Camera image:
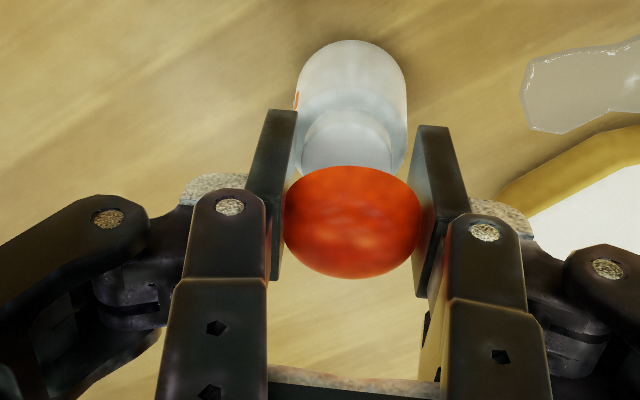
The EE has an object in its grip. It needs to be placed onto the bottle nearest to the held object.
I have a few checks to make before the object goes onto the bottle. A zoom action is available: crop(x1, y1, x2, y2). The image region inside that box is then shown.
crop(240, 70, 480, 310)
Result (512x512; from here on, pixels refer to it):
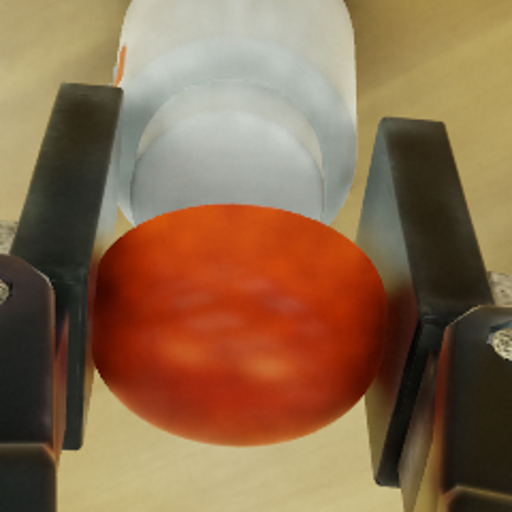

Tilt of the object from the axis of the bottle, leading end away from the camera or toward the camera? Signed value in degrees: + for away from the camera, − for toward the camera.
-20

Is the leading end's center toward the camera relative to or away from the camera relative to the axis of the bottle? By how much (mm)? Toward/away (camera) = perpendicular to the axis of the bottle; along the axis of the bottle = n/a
2 mm away

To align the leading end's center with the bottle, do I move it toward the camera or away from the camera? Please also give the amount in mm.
2 mm toward

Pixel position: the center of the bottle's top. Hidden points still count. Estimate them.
[226, 203]

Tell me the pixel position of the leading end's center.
[236, 301]

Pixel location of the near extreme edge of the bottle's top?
[231, 111]

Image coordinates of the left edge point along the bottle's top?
[127, 198]

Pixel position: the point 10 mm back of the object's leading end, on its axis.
[232, 383]

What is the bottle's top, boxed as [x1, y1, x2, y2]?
[128, 112, 324, 287]

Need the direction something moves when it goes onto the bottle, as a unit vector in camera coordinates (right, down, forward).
[0.07, -0.51, 0.86]

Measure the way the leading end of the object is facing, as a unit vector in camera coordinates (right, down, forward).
[0.08, -0.77, 0.63]

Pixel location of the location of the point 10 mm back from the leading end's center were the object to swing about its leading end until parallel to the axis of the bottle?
[234, 357]

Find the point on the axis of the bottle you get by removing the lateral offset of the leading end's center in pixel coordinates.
[220, 281]

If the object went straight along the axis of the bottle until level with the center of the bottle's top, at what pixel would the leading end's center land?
[240, 222]
